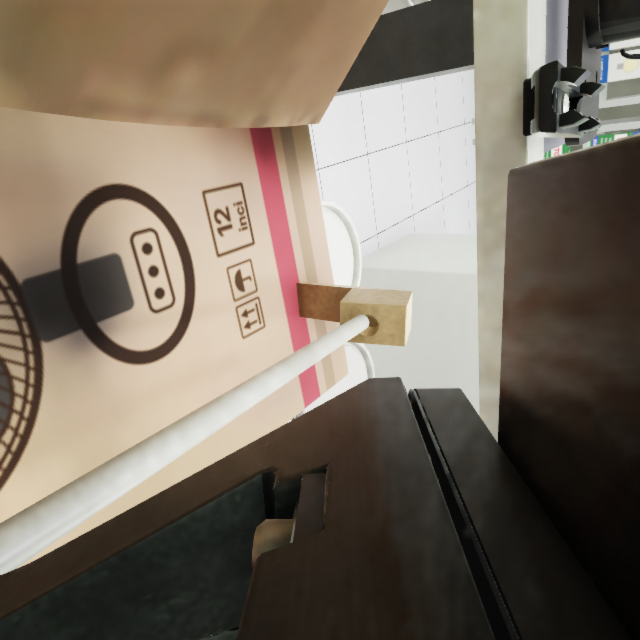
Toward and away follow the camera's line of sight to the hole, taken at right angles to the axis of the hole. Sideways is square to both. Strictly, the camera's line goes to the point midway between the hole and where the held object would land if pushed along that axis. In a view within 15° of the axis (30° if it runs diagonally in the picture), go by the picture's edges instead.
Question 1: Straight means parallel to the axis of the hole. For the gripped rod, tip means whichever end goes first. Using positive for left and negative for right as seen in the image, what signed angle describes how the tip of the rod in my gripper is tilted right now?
-9°
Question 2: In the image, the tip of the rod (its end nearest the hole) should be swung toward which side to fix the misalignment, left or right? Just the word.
left
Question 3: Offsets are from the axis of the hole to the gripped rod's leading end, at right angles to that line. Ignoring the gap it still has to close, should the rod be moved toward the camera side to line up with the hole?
No
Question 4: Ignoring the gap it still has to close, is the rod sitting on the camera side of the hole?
Yes
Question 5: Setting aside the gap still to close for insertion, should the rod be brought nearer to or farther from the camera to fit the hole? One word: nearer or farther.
farther
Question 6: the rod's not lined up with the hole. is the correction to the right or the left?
to the right
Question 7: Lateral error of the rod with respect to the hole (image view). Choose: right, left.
Left
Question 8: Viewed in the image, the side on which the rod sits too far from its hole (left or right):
Left
